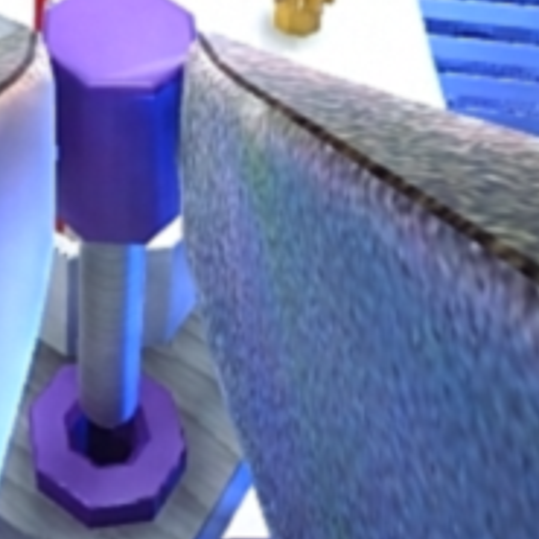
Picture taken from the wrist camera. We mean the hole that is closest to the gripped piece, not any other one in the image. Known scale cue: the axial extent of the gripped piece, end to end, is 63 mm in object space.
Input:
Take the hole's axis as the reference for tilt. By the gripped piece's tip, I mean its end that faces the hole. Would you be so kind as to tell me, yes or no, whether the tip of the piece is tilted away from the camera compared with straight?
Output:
Yes
